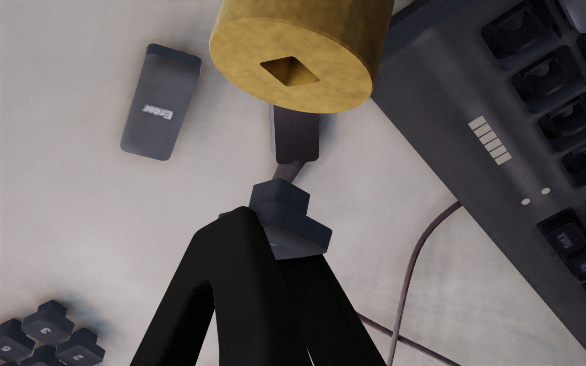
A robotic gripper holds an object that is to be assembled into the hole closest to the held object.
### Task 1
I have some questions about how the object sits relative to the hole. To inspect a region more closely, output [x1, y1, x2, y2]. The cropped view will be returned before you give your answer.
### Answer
[140, 36, 470, 366]
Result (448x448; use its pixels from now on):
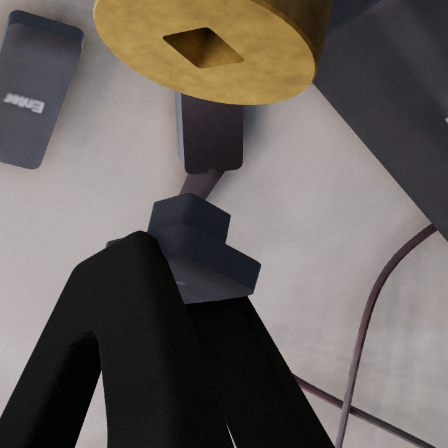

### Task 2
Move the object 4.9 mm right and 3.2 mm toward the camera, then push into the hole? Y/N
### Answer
No. That move goes the wrong way. Swing the object's tail end 3° left and 5° away from the camera, pivoting on its leading end. Roll it 8° clockwise, as seen from its tail end. Move the object 4.9 mm left and 3.2 mm toward the camera. Then push it straight in.
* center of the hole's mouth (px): [203, 48]
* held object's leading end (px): [192, 209]
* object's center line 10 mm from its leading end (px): [178, 273]
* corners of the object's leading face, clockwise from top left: [151, 203], [190, 191], [233, 216], [193, 225]
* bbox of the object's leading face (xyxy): [151, 191, 233, 225]
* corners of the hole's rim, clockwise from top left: [160, 36], [208, 26], [246, 61], [199, 69]
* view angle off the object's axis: 67°
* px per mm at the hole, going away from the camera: 3.2
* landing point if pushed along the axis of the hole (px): [231, 67]
